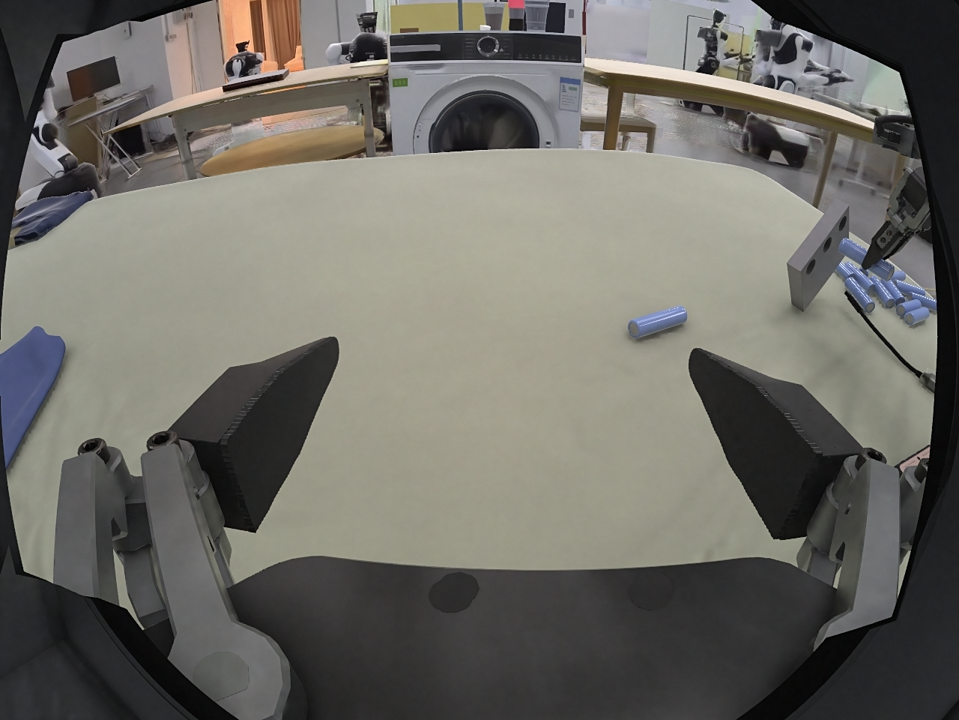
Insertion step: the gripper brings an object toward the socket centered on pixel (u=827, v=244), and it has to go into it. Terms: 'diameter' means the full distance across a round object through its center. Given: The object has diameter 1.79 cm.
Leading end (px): (842, 244)
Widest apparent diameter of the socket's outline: 17 px
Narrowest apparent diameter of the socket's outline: 6 px
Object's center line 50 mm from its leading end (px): (879, 267)
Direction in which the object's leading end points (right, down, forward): [-0.34, -0.56, 0.75]
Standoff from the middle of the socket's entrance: 21.1 mm
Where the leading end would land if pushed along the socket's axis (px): (826, 235)
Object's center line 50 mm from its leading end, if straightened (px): (880, 268)

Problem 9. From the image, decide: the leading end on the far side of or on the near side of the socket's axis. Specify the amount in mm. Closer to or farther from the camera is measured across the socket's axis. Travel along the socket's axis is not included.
Hard to tell from this view: somewhere between 26.0 mm to the near side and 11.0 mm to the near side. A closer look or another angle would help.
